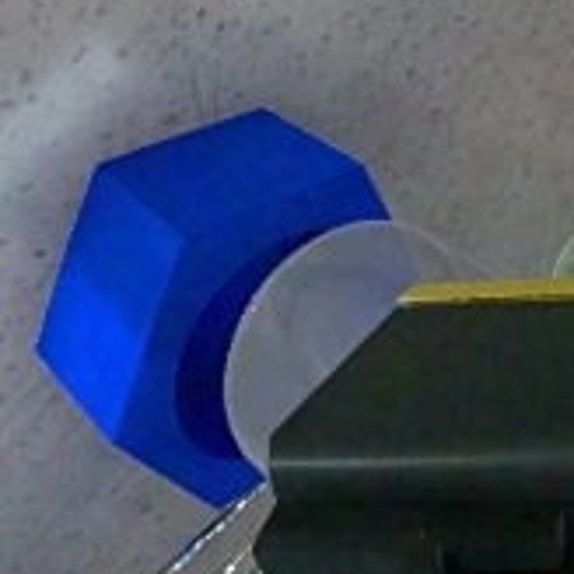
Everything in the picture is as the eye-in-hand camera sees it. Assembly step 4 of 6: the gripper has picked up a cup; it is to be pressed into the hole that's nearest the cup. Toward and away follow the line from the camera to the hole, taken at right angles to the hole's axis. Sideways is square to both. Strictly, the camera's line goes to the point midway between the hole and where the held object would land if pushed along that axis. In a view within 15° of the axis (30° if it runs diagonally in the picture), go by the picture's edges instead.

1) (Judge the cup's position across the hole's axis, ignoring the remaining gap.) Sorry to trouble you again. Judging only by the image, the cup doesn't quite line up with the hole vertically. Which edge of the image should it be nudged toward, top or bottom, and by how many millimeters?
Bottom, 10.0 mm
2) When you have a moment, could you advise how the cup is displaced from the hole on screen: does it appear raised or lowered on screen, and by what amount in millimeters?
Raised, 10.0 mm
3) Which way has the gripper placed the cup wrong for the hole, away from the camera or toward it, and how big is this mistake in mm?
Toward the camera, 16.4 mm.
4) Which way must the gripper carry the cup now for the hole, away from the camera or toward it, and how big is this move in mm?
Away from the camera, 16.4 mm.
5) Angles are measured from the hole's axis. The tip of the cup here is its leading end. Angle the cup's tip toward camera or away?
toward
